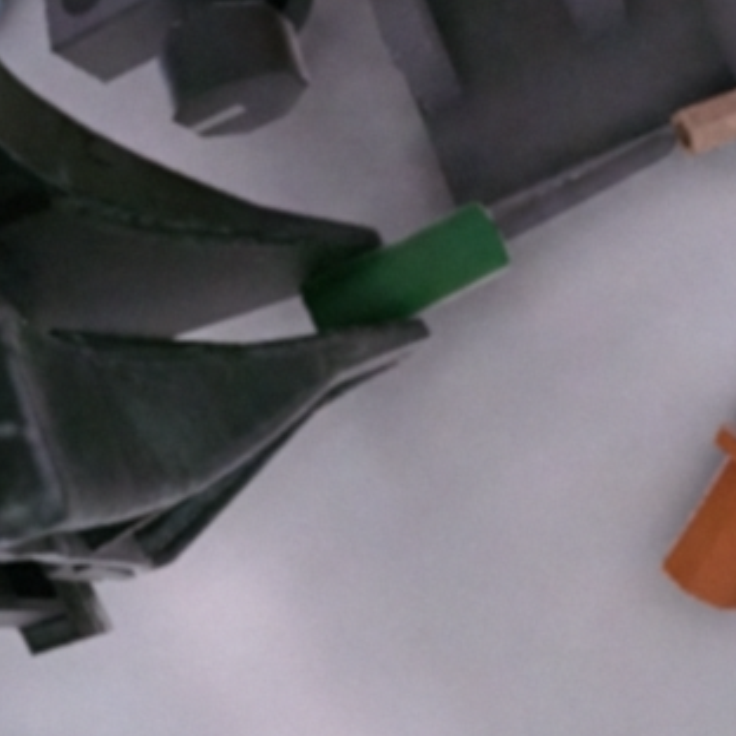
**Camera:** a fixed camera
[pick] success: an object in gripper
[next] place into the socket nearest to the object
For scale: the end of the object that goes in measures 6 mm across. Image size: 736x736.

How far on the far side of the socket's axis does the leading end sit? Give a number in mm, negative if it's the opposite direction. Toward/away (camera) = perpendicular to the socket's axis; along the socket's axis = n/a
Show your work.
Leading end at (675, 137), socket at (683, 134)
Gap along the axis ≈ 1.3 mm
Pushed straight in, it lands at (680, 136)
Its miss has a component of 3.2 px farther from the camera
Scale that way ≈ 1.54 px/mm
Offset = 3.2 / 1.54 = 2.1 mm
=> 2.1
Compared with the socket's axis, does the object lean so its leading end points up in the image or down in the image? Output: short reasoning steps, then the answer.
Leading end at (675, 137)
50 mm back along its center line: (492, 235)
If it were straight, that would be at (479, 208)
The difference has a component of 29.6 px down in the image
At about 4.46 px/mm, that's 29.6 / 4.46 = 6.6 mm
Its back end leans asin(6.6 / 50) = 8° that way, so its leading end points up in the image
=> up
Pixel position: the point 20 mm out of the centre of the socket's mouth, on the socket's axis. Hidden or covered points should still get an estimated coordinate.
(607, 162)
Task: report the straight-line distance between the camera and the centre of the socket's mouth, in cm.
20.1 cm
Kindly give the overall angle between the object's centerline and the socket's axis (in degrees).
8 degrees
